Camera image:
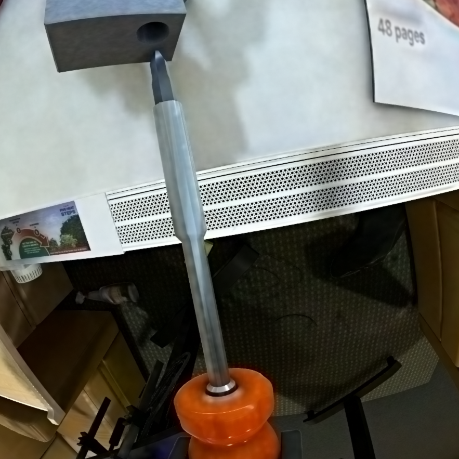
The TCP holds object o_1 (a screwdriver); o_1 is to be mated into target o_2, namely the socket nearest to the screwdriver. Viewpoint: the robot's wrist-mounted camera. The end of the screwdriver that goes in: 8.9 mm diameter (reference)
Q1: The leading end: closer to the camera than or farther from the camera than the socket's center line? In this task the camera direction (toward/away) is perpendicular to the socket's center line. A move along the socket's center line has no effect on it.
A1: farther
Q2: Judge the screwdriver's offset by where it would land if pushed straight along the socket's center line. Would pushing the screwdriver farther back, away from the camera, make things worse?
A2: Yes
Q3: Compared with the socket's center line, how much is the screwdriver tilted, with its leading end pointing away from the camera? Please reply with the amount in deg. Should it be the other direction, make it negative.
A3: 0
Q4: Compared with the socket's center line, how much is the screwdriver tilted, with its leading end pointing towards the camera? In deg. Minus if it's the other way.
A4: 0
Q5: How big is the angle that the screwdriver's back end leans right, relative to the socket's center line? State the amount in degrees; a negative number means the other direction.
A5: 0
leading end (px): (156, 52)
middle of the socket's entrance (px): (153, 33)
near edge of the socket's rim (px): (150, 22)
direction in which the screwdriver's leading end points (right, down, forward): [-0.19, -0.98, 0.12]
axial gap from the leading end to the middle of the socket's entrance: 1.4 mm
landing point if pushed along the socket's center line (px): (155, 49)
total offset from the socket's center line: 8.5 mm
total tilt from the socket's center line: 0°
